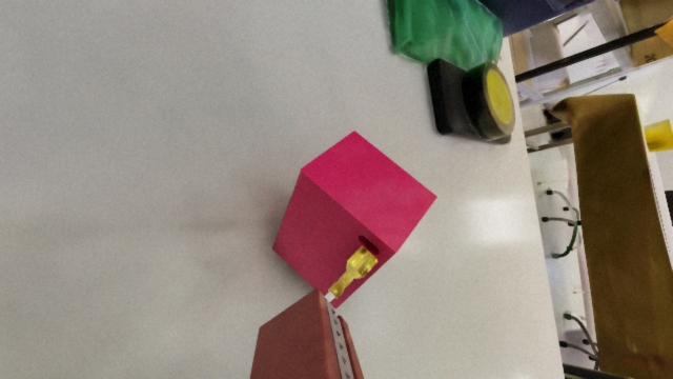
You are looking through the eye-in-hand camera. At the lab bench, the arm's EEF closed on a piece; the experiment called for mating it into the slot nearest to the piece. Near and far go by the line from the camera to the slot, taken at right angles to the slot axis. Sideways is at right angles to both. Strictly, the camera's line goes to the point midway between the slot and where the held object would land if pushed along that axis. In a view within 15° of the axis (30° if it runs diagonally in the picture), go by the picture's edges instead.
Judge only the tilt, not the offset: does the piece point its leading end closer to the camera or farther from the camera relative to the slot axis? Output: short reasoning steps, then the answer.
If it were straight, the piece would be seen about 55° from end-on
It's seen about 65° from end-on
Its tail end leans 65 - 55 = 10° farther from the camera, so its leading end points closer to the camera
Final answer: Closer
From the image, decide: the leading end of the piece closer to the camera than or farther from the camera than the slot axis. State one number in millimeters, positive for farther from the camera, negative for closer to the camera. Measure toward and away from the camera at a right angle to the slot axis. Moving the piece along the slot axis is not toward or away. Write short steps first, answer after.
Leading end at [370, 252], slot at [368, 245]
Gap along the axis ≈ 1.7 mm
Pushed straight in, it lands at [373, 249]
Its miss has a component of 0.2 px farther from the camera
Scale that way ≈ 1.81 px/mm
Offset = 0.2 / 1.81 = 0.1 mm
Final answer: 0.1
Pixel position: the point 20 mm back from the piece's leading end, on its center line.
[330, 300]
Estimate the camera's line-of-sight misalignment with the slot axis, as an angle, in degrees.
54°
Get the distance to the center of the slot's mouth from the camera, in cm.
10.5 cm
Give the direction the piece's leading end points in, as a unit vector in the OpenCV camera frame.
[0.64, -0.60, 0.48]
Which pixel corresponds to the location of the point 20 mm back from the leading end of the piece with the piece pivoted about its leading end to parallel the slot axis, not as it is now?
[333, 297]
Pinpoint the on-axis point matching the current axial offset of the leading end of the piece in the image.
[365, 248]
